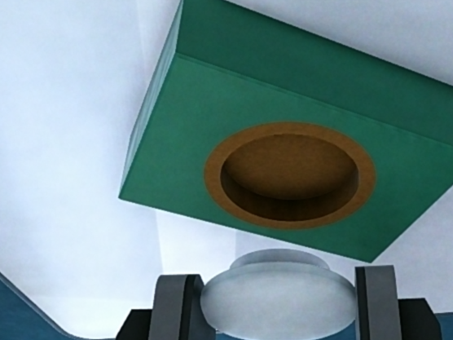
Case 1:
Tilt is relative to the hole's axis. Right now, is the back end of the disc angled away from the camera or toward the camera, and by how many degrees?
Away from the camera, 3 degrees

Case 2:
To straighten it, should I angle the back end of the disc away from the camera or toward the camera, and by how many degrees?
Toward the camera, 3 degrees

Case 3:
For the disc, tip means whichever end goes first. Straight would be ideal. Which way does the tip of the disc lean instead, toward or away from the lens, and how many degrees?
Toward the lens, 3°

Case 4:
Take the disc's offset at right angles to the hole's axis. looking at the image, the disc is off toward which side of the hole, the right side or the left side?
the left side

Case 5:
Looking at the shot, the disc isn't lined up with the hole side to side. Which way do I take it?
Right

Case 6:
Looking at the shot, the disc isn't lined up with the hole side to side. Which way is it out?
Left

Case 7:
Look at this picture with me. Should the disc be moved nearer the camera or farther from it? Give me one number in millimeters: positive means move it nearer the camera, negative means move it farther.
-14.1 mm

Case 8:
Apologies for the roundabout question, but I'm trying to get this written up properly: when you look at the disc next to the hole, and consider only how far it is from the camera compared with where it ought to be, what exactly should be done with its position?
Move it farther from the camera
